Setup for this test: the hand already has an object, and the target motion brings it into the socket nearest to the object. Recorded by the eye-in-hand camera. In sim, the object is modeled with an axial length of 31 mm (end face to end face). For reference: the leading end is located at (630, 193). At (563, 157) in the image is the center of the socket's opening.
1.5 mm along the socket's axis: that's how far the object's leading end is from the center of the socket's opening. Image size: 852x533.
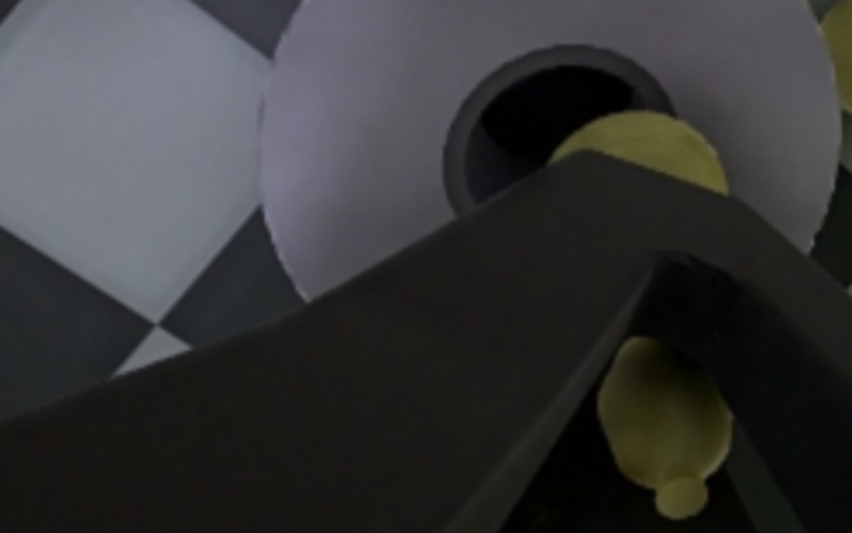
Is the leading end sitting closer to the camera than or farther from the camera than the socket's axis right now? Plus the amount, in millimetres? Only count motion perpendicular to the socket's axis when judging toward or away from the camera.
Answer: 4.1 mm farther
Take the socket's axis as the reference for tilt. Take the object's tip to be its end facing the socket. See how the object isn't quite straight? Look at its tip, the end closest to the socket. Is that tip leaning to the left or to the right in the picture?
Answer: Right
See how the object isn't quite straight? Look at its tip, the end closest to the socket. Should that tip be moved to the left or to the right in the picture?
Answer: Left
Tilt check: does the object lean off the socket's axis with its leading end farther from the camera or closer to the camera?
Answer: Closer
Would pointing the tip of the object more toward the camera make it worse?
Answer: Yes
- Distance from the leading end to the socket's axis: 6.6 mm
